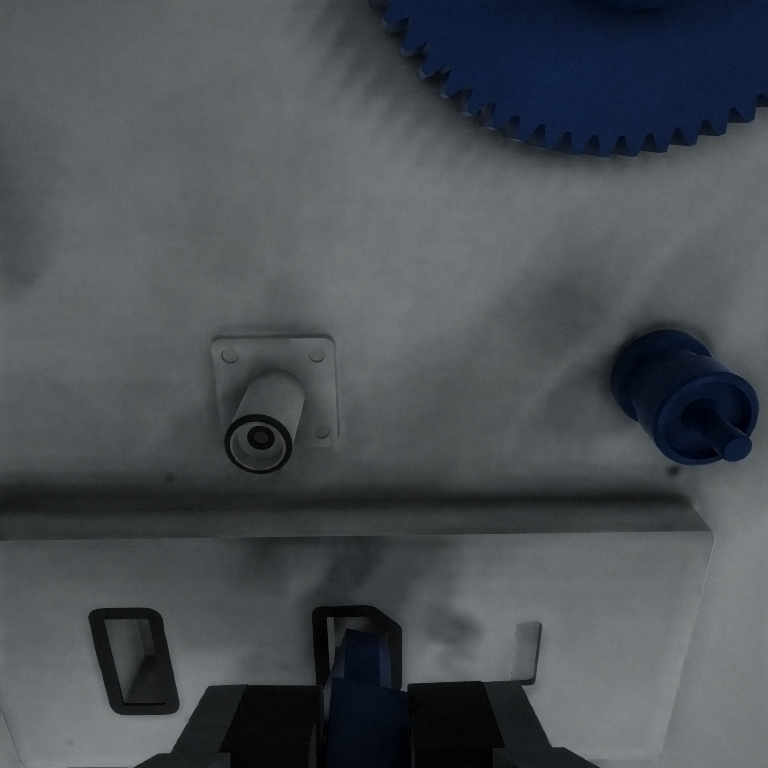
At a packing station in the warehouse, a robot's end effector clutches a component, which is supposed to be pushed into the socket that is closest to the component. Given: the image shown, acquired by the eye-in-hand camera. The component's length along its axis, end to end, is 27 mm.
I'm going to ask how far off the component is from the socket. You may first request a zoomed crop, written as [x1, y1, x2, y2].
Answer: [220, 538, 450, 768]
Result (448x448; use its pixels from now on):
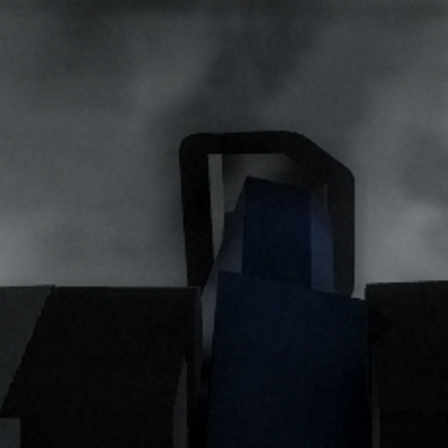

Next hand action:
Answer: It's lined up and straight, so guide it straight in.

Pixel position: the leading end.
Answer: [263, 262]

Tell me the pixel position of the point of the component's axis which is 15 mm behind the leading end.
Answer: [257, 436]

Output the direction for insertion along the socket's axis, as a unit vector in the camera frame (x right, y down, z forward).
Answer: [-0.01, -0.40, 0.92]

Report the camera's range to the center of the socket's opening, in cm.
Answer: 11.2 cm

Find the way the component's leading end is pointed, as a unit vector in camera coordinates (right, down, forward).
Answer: [-0.01, -0.40, 0.91]

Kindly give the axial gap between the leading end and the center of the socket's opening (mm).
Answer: 2 mm

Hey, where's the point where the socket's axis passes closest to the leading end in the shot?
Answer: [268, 258]

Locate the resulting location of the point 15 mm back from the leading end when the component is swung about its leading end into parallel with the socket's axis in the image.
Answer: [257, 435]

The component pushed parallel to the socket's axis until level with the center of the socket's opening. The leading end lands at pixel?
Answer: [264, 240]

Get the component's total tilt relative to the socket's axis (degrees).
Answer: 0 degrees
